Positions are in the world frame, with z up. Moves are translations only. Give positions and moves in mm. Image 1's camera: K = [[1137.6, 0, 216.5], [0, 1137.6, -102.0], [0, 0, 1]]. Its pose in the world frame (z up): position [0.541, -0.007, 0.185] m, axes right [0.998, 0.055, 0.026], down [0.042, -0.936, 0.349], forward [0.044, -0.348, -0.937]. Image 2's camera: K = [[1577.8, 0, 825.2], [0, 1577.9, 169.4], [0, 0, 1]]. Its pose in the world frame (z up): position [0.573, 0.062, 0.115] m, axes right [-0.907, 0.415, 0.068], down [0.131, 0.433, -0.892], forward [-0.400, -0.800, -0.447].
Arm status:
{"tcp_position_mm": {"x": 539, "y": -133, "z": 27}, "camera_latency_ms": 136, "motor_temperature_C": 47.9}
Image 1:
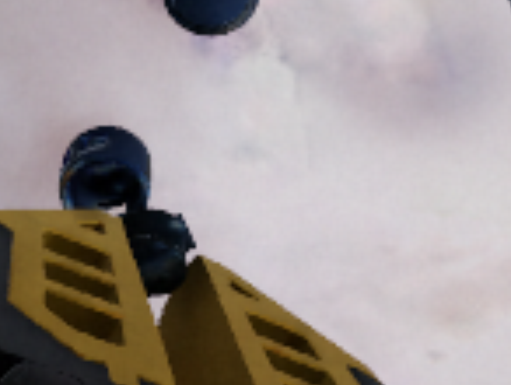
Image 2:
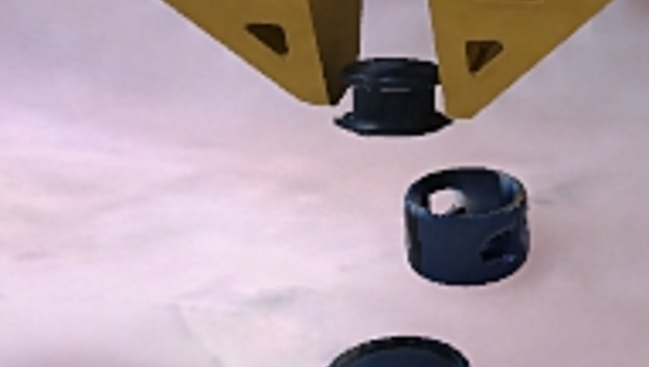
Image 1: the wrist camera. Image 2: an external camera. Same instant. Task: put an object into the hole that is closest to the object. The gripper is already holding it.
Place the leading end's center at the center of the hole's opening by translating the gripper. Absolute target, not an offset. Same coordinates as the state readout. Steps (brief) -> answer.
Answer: Now at {"x": 539, "y": -133, "z": 27}
Move by {"x": -9, "y": 0, "z": -11}
x: 539 - 9 = 530
y: -133 + 0 = -133
z: 27 - 11 = 16
Final answer: {"x": 530, "y": -133, "z": 16}
